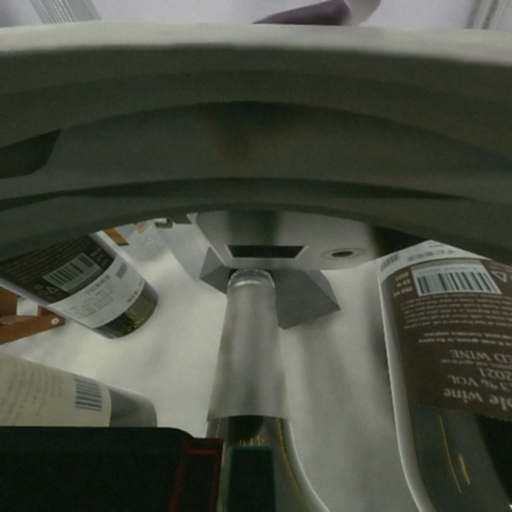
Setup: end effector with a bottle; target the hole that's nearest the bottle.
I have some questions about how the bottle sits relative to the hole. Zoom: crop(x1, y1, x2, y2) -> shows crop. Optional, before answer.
crop(140, 240, 360, 460)
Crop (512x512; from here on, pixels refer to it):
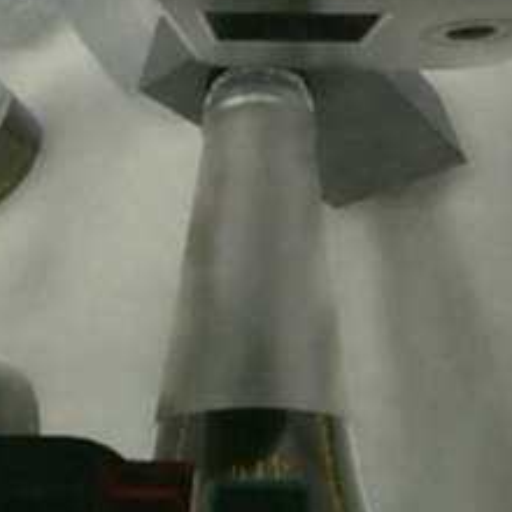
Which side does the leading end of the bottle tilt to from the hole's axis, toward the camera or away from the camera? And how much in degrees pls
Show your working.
If it were straight, the bottle would be seen about 51° from end-on
It's seen about 46° from end-on
Its back end leans 51 - 46 = 5° toward the camera, so its leading end points away from the camera
So: 5° away
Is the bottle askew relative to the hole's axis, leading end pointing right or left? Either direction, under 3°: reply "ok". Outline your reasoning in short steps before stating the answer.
Leading end at [259, 96]
50 mm back along its center line: [255, 295]
If it were straight, that would be at [258, 303]
The difference has a component of 2.6 px left
At about 5.37 px/mm, that's 2.6 / 5.37 = 0.5 mm
Its back end leans asin(0.5 / 50) = 1° that way, so its leading end points right
So: ok
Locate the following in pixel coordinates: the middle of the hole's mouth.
[258, 89]
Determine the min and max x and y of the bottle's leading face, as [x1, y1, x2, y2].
[210, 60, 307, 128]
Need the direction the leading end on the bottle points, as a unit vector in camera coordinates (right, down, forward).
[-0.01, -0.61, 0.79]
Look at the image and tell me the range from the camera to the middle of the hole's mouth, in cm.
11.6 cm
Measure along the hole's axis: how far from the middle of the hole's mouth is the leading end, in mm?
2.9 mm
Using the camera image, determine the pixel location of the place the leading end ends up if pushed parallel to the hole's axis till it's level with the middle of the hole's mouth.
[259, 88]
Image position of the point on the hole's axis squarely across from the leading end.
[258, 97]
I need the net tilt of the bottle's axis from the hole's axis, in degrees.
5
